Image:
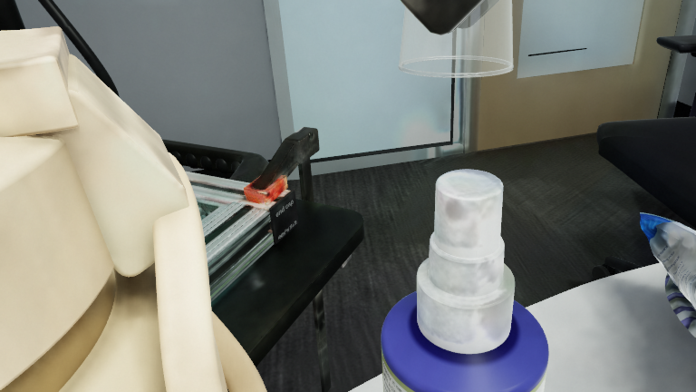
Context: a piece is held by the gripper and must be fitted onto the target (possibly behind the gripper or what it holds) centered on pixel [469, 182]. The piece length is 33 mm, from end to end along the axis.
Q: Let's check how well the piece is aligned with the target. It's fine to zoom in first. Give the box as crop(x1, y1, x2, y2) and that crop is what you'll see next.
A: crop(370, 0, 630, 260)
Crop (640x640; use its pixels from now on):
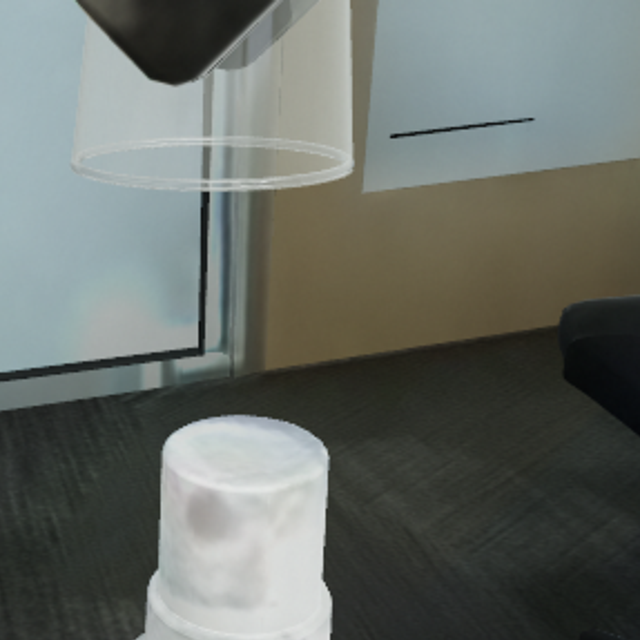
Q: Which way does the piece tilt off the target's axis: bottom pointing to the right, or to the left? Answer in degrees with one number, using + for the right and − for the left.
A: -1.0
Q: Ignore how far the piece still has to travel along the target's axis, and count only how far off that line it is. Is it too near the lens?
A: No
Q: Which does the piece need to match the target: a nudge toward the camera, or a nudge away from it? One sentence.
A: It needs a nudge toward the camera.
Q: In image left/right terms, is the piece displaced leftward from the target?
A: Yes
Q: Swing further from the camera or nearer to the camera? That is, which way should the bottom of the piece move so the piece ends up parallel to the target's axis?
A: further
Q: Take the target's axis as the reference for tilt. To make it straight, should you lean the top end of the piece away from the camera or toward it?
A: toward
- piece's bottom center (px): (209, 166)
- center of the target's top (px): (245, 449)
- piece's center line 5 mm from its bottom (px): (211, 114)
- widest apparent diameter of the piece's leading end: 284 px
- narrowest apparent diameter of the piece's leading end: 47 px
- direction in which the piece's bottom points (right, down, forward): [0.03, 0.92, 0.38]
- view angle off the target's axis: 63.2°
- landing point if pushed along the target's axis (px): (201, 435)
